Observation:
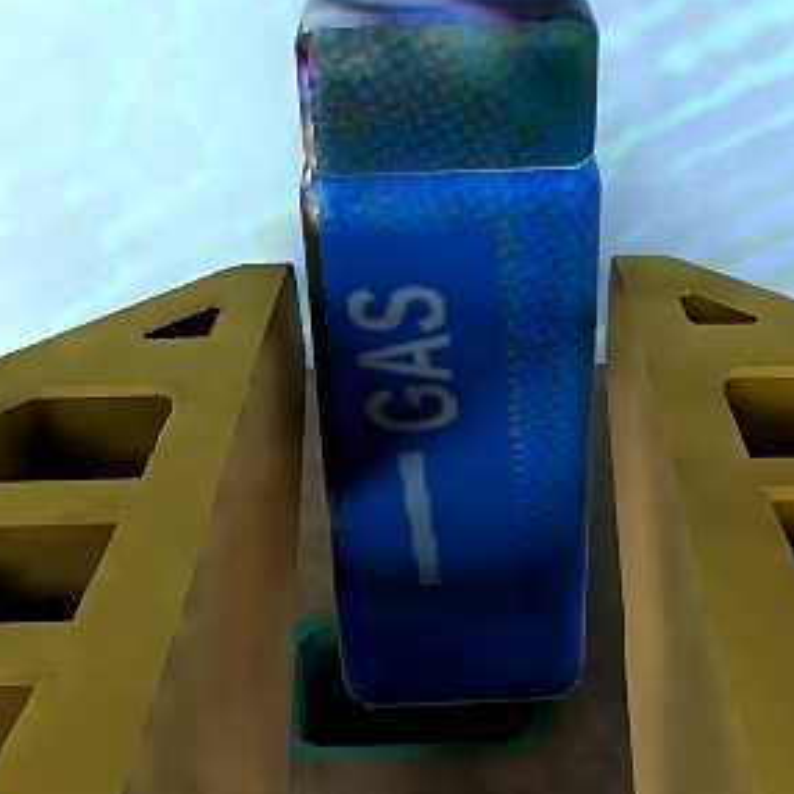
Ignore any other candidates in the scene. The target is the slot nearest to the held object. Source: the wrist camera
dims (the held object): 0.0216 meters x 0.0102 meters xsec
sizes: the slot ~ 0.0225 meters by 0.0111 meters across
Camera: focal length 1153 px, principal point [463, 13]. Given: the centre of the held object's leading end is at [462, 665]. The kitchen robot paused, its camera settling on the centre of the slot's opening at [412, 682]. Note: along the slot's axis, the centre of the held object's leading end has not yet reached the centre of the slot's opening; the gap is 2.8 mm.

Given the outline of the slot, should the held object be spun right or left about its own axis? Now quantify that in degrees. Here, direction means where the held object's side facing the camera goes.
Left, 1 degree
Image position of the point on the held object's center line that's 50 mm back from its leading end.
[451, 207]
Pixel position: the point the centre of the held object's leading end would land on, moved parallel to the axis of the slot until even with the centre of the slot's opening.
[462, 682]
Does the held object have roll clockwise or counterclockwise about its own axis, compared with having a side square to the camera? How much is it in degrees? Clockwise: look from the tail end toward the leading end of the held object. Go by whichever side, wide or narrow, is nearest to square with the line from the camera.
Counterclockwise, 1 degree
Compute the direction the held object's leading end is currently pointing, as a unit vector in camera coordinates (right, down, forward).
[0.02, 0.91, 0.41]
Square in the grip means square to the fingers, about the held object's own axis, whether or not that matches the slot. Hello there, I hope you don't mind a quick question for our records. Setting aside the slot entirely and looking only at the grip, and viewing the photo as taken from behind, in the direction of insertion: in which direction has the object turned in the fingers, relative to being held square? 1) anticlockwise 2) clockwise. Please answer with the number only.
1
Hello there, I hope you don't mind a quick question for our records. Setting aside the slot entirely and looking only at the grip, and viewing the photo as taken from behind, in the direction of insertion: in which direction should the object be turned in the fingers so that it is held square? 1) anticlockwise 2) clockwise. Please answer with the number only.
2
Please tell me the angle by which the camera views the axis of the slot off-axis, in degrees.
30 degrees
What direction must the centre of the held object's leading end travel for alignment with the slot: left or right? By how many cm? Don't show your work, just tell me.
Left, 0.5 cm
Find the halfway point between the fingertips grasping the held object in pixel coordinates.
[454, 294]
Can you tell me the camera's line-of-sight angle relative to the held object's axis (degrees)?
36 degrees
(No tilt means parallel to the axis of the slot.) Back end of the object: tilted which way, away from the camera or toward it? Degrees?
Away from the camera, 6°
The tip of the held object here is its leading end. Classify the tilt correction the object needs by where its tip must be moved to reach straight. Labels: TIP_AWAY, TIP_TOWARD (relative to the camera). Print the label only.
TIP_AWAY
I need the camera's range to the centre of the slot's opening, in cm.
12.4 cm
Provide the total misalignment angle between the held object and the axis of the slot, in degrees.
6 degrees
